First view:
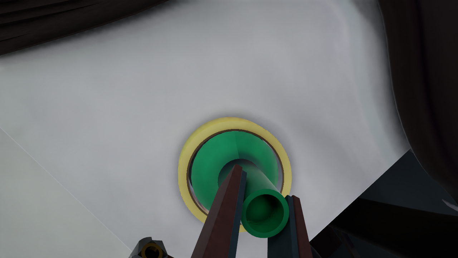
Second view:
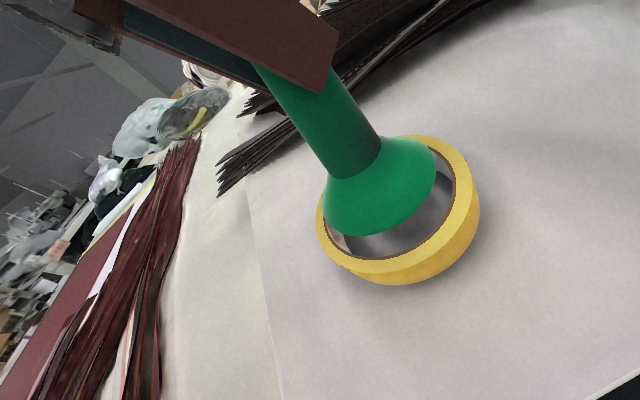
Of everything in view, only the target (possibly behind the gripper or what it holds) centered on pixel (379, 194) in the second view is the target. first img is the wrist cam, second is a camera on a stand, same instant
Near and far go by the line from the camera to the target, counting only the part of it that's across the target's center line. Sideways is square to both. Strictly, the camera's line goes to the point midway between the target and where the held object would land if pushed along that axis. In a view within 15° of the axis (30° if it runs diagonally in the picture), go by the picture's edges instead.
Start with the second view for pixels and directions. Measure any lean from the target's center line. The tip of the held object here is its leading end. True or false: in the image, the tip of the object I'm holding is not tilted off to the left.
False

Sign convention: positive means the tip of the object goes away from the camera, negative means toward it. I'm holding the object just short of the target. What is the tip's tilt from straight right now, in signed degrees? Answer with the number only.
-2

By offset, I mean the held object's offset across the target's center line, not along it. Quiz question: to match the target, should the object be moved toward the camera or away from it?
Toward it

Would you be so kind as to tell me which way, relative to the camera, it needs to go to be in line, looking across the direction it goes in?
Toward the camera
